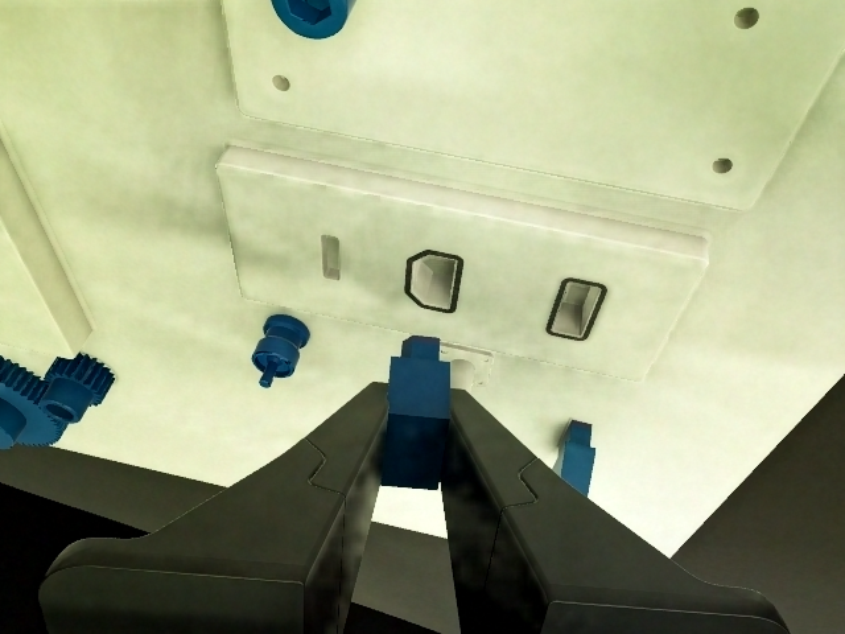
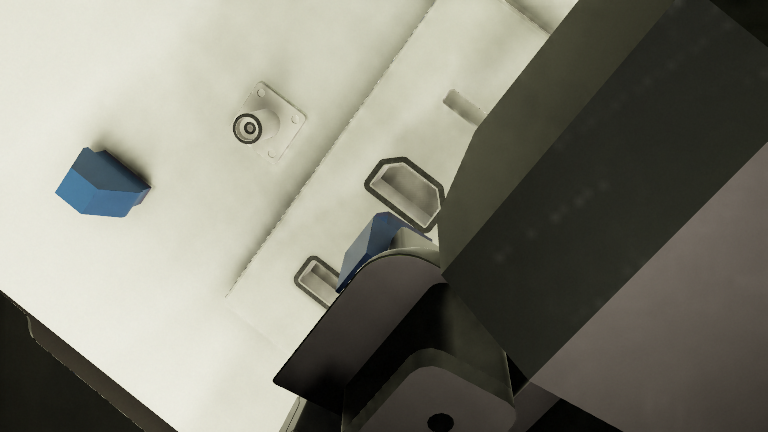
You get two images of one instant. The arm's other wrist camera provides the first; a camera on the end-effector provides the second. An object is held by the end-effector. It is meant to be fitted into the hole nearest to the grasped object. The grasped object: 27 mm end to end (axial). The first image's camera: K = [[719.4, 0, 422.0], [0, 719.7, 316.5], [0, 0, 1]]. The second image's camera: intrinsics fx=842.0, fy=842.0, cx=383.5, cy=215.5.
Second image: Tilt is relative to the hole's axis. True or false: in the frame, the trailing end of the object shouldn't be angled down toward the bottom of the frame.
True
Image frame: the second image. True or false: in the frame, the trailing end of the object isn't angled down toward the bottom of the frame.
False
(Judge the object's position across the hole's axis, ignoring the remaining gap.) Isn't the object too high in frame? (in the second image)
No
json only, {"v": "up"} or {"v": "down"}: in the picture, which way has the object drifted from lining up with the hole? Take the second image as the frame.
{"v": "down"}
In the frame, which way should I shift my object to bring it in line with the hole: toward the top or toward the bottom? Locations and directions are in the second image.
top
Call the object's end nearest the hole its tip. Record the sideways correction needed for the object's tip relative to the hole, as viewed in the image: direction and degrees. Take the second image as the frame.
Right, 6°
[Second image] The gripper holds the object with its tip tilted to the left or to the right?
The tip is tilted to the left.
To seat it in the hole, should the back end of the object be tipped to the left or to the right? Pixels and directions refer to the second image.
left
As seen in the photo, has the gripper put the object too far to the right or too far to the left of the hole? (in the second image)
It has put it too far to the right.
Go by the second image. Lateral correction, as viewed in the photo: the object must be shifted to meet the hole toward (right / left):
Left
